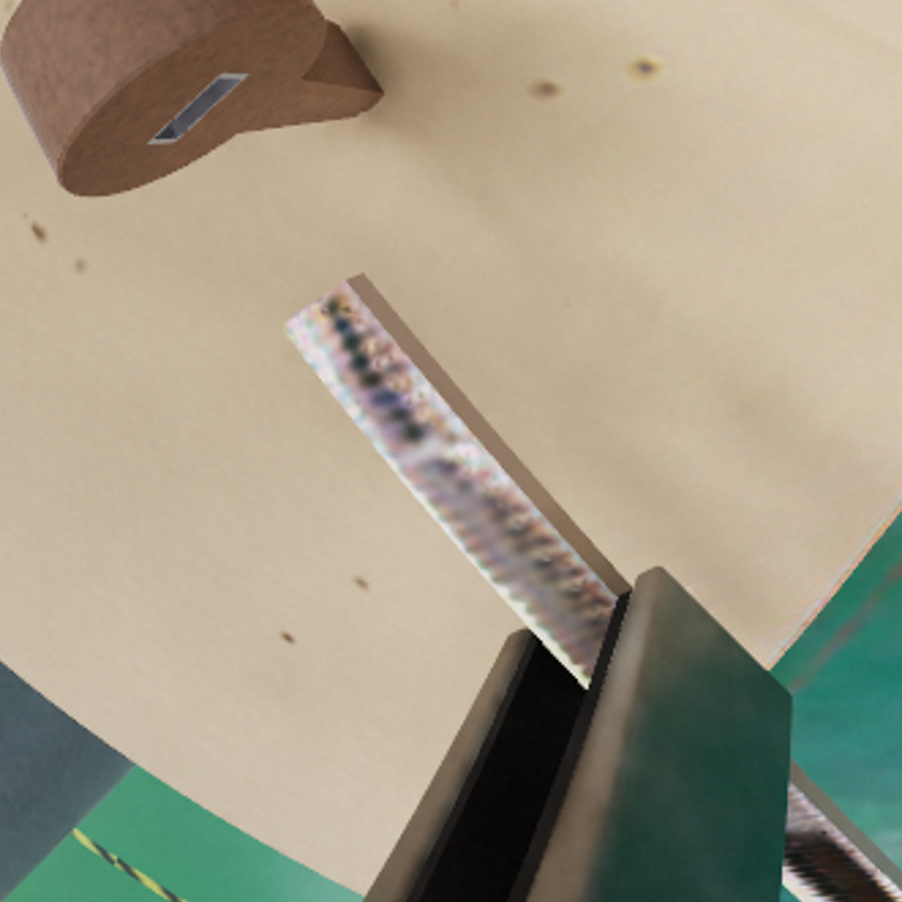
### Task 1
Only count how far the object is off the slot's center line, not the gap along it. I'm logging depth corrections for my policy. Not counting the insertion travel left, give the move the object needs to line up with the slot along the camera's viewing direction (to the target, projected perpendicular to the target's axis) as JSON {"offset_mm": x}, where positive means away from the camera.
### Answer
{"offset_mm": 4.4}
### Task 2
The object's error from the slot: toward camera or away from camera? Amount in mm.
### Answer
Toward camera, 4.4 mm.
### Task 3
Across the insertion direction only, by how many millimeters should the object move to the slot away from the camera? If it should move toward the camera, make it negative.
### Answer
+4.4 mm
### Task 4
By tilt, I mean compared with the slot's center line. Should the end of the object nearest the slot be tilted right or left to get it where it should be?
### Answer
right
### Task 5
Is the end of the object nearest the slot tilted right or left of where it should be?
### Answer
left
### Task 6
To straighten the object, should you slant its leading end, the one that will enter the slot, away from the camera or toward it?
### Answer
toward
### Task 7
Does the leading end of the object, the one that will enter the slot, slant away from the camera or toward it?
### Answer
away
